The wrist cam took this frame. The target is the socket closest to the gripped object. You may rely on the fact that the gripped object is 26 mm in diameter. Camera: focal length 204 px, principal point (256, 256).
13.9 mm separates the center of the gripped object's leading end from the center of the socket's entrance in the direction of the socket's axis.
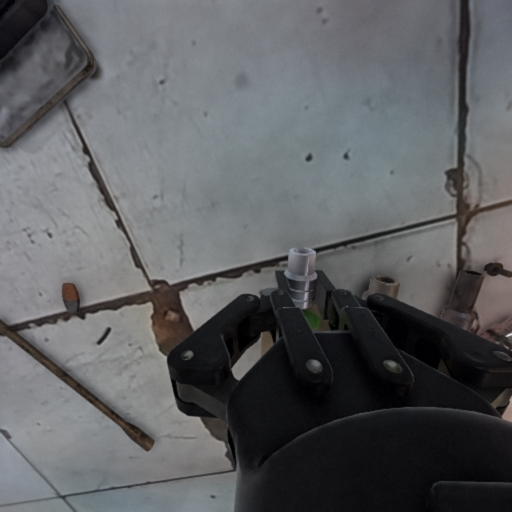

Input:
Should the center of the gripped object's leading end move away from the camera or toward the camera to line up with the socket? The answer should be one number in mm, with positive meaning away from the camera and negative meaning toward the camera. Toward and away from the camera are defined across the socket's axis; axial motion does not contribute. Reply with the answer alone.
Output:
-4.0
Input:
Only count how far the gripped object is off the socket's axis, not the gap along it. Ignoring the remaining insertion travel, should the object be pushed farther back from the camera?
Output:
No.
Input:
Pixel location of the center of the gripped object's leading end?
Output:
(298, 300)
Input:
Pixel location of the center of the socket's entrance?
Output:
(302, 318)
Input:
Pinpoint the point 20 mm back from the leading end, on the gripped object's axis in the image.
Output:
(300, 278)
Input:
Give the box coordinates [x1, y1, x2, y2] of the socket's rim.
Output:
[285, 309, 319, 329]
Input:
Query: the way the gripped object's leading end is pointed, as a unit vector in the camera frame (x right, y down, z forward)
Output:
[0.00, 0.95, 0.31]
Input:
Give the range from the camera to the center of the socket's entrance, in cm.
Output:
17.7 cm
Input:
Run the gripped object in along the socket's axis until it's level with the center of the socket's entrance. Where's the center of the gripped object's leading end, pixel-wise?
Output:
(297, 315)
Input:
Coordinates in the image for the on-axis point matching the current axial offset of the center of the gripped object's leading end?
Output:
(303, 303)
